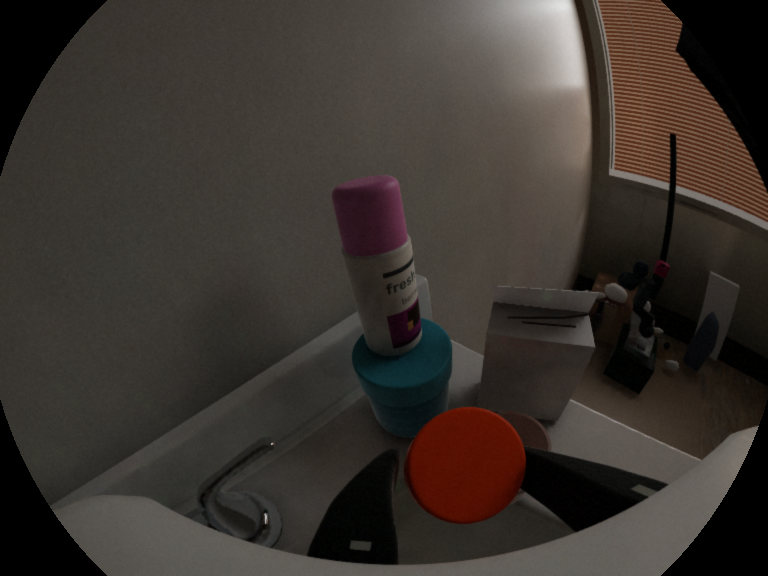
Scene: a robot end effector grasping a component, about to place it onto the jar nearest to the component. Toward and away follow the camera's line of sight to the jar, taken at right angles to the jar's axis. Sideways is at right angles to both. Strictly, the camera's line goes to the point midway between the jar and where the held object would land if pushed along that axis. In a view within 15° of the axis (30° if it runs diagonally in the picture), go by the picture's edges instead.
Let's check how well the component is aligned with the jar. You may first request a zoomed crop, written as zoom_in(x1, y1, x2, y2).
zoom_in(300, 256, 620, 576)
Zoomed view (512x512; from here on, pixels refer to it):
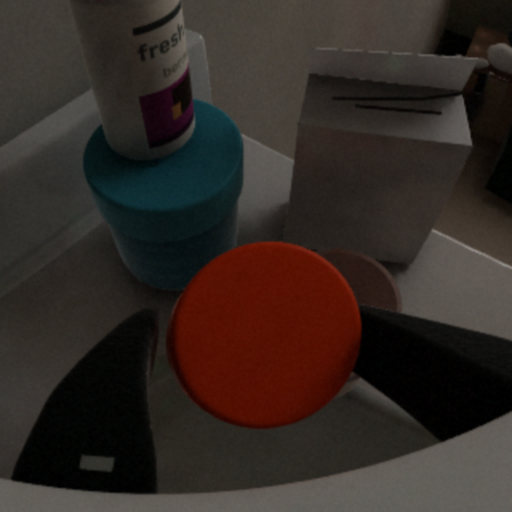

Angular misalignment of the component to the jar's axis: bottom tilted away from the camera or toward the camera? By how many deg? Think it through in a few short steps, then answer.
Bottom at (256, 337)
10 mm back along its center line: (265, 335)
If it were straight, that would be at (258, 326)
The difference has a component of 5.9 px toward the camera
At about 3.2 px/mm, that's 5.9 / 3.2 = 1.8 mm
Its top leans asin(1.8 / 10) = 10° that way, so its bottom points away from the camera
So: 10° away

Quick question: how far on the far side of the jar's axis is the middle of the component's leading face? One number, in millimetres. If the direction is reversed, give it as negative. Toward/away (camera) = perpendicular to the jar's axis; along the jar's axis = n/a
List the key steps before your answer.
Bottom at (256, 337), jar at (337, 305)
Gap along the axis ≈ 18.6 mm
Pushed straight on, it lands at (253, 354)
Its miss has a component of 70.8 px toward the camera
Scale that way ≈ 2.6 px/mm
Offset = 70.8 / 2.6 = 27.2 mm
So: -27.2

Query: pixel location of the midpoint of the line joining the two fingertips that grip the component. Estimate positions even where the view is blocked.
(246, 327)

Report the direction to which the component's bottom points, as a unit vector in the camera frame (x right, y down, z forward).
[0.00, 0.64, 0.77]

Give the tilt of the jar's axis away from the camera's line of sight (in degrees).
26
